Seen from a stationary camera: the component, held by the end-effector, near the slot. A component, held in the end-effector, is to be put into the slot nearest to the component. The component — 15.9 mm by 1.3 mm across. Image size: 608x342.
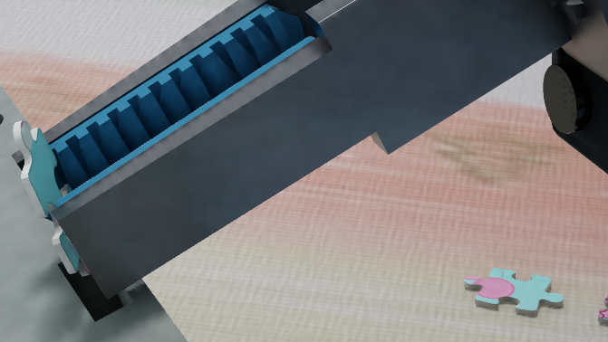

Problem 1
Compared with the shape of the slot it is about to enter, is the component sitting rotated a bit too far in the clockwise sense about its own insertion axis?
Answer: Yes

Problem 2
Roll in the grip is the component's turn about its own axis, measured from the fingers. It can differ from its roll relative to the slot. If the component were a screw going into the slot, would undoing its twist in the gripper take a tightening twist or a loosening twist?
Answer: It would take a loosening twist of 24 degrees.
